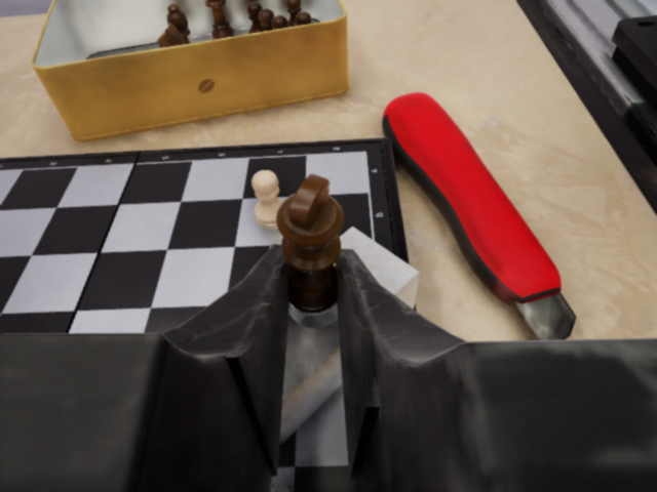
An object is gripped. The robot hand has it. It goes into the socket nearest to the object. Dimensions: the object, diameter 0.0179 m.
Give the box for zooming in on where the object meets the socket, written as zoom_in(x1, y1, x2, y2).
zoom_in(210, 100, 470, 360)
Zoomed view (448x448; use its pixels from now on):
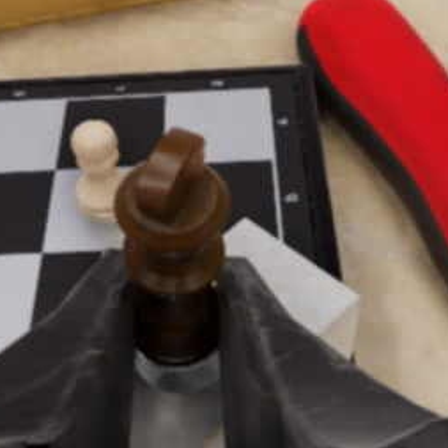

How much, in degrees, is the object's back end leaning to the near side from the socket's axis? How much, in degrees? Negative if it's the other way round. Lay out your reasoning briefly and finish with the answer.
If it were straight, the object would be seen about 34° from end-on
It's seen about 25° from end-on
Its back end leans 34 - 25 = 9° to the near side, so its leading end points to the far side
Answer: 9

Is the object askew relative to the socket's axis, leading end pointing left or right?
Left
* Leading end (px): [177, 331]
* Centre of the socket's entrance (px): [182, 349]
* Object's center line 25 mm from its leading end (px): [174, 266]
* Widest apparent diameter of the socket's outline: 99 px
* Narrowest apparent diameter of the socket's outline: 84 px
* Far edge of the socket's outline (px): [176, 308]
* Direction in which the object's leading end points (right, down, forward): [-0.01, 0.51, 0.86]
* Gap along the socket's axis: 5.5 mm
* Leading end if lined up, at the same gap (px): [180, 333]
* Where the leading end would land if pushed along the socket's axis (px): [179, 346]
